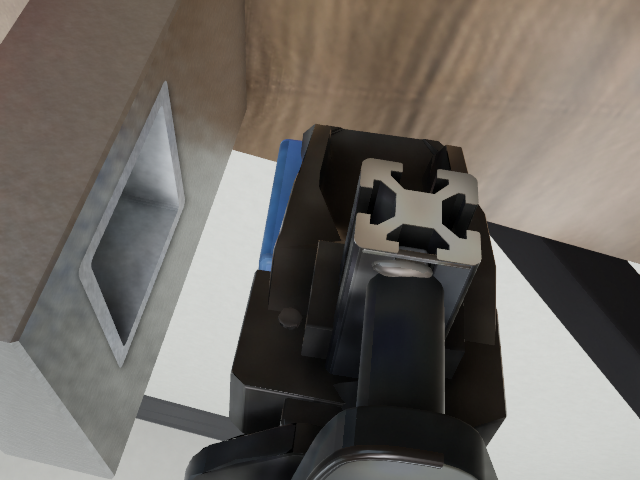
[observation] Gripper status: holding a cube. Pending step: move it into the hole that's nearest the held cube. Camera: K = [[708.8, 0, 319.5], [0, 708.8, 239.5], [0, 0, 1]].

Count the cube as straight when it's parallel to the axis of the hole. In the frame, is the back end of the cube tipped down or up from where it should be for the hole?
up

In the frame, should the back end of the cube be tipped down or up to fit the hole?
down

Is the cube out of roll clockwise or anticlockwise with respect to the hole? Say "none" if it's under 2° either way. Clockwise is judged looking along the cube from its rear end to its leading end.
clockwise

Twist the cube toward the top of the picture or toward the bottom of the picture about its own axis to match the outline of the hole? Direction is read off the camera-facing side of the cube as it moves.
down

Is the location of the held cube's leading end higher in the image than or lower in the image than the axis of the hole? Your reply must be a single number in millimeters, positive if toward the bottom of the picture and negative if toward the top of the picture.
-0.2

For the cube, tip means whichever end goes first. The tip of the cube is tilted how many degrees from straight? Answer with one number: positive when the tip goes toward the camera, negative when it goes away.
+5°

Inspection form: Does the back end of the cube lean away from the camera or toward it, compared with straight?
The back end leans 5° away from the camera.
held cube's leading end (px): (264, 256)
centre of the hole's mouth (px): (142, 230)
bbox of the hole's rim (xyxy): [89, 103, 179, 348]
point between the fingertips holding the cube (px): (356, 228)
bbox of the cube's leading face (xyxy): [247, 135, 281, 380]
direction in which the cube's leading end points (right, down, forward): [-0.99, -0.13, -0.04]
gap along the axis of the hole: 21.5 mm
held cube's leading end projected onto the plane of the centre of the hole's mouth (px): (142, 228)
